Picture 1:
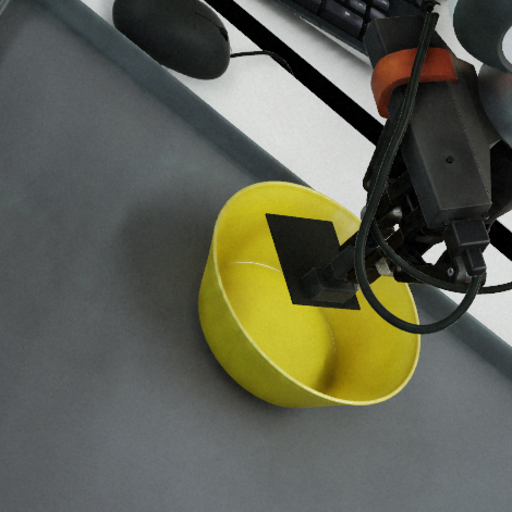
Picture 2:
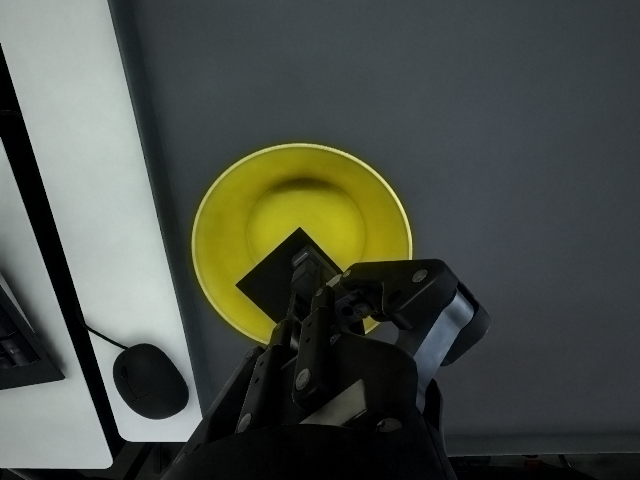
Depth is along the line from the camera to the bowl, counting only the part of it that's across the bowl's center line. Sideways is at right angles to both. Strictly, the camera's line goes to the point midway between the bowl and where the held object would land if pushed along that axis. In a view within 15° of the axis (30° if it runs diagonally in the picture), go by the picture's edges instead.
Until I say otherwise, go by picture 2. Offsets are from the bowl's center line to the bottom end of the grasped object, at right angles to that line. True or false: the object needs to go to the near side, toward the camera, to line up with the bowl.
True
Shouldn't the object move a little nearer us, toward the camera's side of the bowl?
Yes
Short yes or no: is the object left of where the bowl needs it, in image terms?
Yes
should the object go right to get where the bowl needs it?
yes
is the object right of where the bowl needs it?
no
